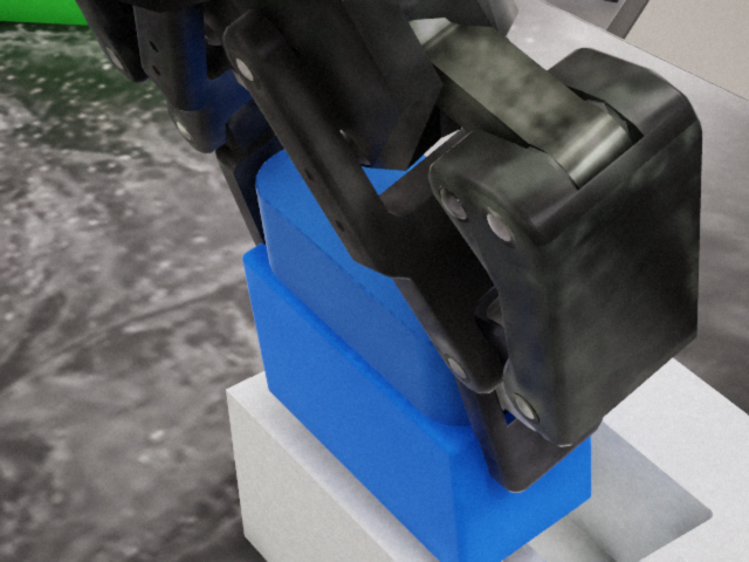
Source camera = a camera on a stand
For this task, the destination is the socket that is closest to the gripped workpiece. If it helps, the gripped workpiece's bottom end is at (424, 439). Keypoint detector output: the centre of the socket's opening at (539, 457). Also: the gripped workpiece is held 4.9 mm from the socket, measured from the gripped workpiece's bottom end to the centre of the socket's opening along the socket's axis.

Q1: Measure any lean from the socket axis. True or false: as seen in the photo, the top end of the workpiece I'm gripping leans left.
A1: True
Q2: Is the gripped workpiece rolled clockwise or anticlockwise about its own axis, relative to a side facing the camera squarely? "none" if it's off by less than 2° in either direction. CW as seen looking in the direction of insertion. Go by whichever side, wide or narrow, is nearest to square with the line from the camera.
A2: anticlockwise
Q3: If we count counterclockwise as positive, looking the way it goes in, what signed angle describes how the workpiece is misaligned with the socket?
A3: 2°
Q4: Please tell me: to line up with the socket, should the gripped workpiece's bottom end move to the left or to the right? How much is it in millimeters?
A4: 22 mm right
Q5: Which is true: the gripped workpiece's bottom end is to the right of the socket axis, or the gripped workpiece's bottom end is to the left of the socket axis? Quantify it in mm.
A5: 22 mm left
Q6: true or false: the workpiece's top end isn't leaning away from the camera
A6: true
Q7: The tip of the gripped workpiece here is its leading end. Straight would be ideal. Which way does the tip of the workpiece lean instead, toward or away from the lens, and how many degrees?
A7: Away from the lens, 8°
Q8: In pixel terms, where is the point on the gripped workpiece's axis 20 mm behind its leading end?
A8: (416, 372)
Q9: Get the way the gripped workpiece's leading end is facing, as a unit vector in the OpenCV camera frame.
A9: [0.09, 0.69, 0.72]
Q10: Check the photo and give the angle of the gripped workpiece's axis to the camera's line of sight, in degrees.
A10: 39
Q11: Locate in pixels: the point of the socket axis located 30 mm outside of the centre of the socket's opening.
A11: (541, 338)
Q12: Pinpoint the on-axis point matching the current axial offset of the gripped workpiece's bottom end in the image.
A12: (540, 438)
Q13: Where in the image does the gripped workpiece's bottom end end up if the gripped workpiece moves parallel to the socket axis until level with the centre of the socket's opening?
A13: (424, 458)
